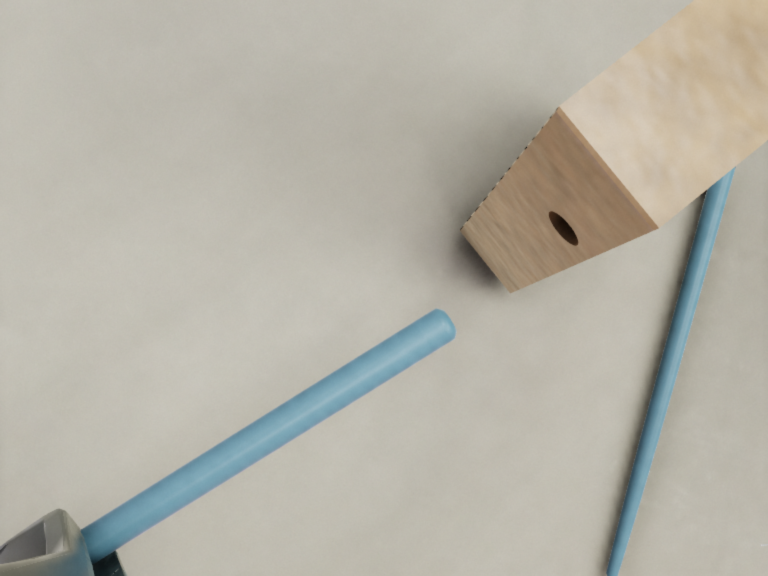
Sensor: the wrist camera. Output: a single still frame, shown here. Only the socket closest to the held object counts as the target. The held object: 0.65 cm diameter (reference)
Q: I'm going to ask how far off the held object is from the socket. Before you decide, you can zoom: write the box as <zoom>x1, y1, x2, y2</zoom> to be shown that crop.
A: <zoom>230, 60, 680, 510</zoom>
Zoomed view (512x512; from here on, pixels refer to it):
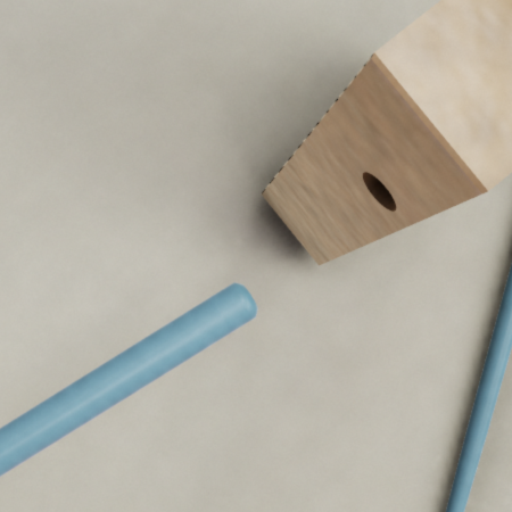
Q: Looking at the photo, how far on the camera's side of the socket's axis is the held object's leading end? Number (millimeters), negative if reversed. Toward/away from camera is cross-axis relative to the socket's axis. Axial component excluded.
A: 6.8
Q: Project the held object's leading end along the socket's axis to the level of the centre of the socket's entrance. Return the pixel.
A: (390, 184)
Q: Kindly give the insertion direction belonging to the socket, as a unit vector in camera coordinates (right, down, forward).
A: [0.78, -0.62, 0.09]
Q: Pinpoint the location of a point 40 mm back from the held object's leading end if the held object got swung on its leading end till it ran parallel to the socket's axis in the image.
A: (50, 456)
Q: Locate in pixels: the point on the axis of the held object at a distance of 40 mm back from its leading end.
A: (32, 432)
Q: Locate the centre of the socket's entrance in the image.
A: (379, 191)
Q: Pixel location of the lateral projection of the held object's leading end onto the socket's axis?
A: (245, 299)
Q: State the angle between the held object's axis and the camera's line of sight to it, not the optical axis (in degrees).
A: 82°
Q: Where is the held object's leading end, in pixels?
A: (249, 296)
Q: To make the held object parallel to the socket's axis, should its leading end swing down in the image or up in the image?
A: Up
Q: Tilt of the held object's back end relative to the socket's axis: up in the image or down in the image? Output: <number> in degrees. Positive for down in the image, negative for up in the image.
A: -7
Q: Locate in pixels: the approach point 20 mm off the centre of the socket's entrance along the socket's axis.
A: (288, 264)
